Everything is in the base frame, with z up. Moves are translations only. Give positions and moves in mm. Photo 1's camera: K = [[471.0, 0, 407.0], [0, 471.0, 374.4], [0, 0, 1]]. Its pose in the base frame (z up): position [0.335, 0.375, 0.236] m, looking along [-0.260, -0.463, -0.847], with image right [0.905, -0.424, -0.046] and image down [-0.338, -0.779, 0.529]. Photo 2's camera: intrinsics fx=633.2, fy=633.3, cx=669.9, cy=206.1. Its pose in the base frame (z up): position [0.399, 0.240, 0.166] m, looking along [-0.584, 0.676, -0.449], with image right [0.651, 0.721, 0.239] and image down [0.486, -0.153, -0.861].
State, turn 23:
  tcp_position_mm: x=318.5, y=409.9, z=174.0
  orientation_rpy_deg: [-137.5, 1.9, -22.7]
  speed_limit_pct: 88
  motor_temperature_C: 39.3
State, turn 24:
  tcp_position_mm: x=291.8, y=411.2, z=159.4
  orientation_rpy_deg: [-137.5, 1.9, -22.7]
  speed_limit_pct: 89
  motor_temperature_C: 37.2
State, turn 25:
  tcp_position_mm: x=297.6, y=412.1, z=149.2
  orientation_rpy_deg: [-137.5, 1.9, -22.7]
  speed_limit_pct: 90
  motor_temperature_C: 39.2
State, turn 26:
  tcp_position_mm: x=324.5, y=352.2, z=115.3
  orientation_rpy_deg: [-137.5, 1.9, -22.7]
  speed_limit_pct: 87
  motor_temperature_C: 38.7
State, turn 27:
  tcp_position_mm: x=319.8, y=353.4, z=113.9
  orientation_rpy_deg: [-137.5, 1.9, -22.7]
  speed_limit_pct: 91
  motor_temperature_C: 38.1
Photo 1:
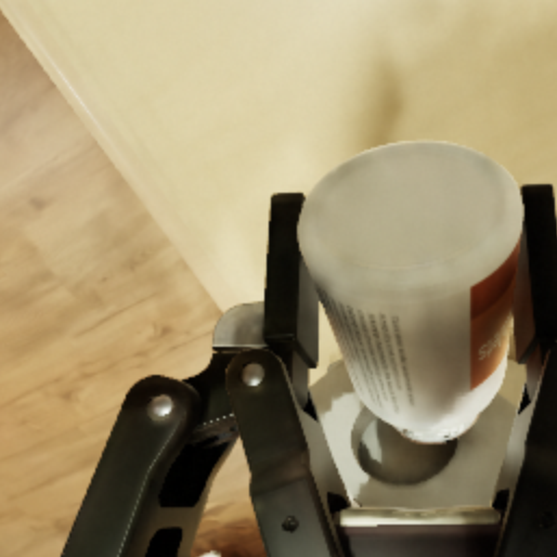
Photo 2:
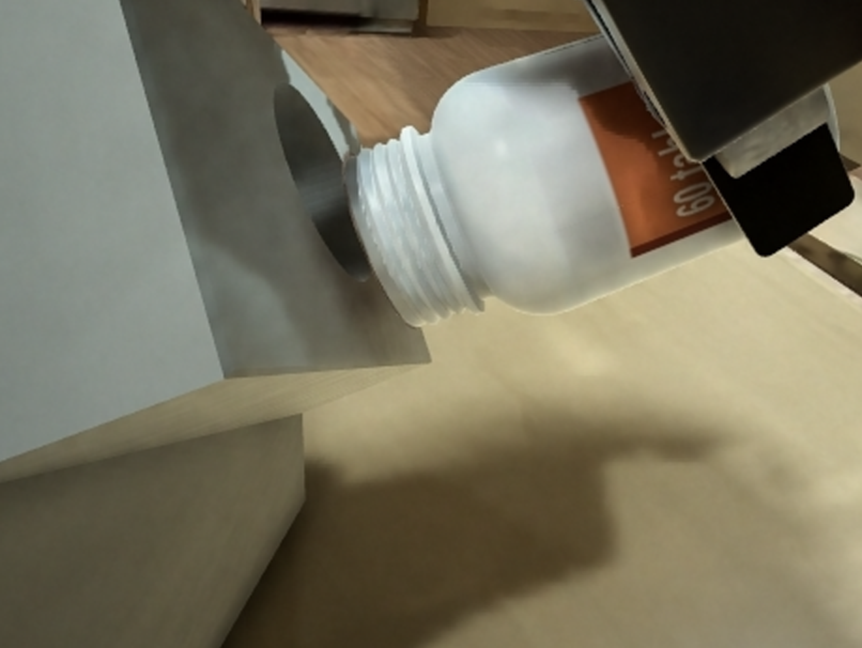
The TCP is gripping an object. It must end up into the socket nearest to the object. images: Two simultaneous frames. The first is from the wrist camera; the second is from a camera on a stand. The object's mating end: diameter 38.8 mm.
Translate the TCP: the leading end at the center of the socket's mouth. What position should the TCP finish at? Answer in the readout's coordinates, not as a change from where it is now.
x=305.7, y=347.7, z=120.2
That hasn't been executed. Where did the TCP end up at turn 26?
x=324.5, y=352.2, z=115.3
